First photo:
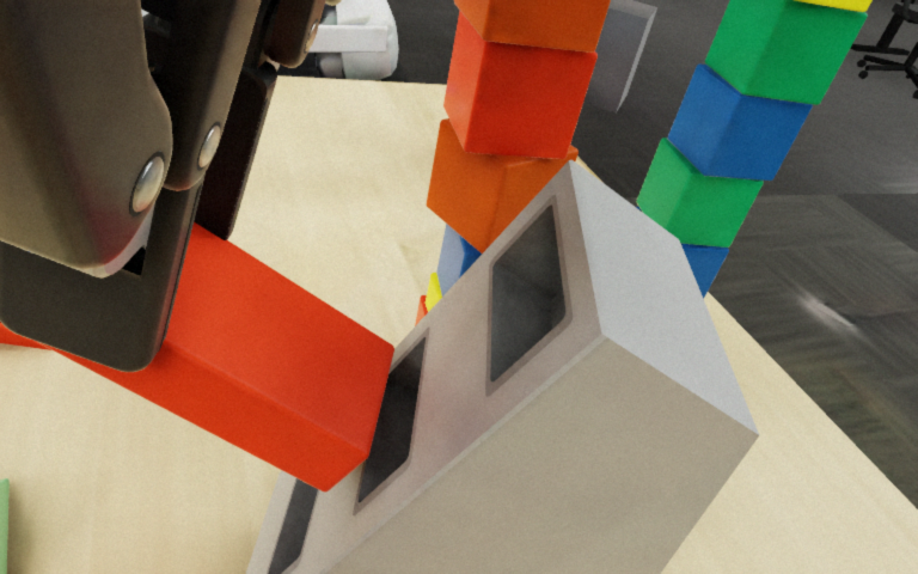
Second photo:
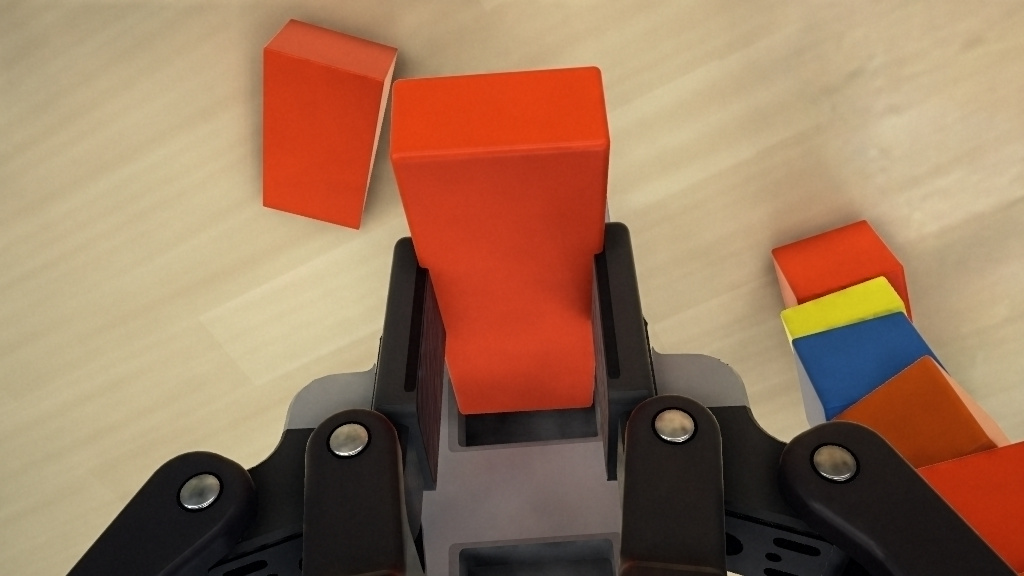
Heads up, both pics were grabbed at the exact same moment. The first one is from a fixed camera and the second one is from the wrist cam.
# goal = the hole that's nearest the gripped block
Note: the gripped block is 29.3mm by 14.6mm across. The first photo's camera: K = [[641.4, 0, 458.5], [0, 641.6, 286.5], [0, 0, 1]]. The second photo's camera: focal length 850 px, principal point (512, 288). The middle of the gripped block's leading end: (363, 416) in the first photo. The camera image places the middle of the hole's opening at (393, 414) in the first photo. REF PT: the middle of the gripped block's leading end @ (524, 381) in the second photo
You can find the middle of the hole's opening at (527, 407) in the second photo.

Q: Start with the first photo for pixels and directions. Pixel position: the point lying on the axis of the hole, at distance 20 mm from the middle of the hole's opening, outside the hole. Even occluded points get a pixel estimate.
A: (302, 366)
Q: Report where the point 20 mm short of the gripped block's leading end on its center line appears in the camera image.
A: (274, 364)
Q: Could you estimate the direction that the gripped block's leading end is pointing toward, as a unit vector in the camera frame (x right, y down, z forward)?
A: [0.78, 0.54, 0.32]
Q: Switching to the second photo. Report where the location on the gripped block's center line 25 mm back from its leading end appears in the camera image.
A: (519, 329)
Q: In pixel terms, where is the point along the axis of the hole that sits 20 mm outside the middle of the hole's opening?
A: (520, 365)
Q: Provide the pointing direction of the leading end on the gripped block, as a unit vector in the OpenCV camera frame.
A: [0.05, 0.51, 0.86]
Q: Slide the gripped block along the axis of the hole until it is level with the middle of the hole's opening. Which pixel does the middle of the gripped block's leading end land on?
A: (526, 390)
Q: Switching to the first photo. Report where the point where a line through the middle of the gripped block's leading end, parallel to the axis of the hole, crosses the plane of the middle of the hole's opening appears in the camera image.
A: (382, 425)
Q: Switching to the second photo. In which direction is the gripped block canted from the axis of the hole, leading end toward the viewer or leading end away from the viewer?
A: away
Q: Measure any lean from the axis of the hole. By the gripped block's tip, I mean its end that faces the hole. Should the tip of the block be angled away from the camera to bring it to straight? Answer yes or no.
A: no
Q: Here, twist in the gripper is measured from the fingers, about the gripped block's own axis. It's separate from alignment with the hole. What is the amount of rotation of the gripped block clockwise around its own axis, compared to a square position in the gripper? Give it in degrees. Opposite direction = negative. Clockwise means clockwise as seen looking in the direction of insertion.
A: -1
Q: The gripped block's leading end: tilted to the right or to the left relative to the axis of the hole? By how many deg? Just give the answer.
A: 1° left
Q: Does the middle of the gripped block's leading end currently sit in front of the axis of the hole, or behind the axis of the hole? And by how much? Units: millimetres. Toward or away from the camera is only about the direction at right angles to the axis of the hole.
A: 4.1 mm behind
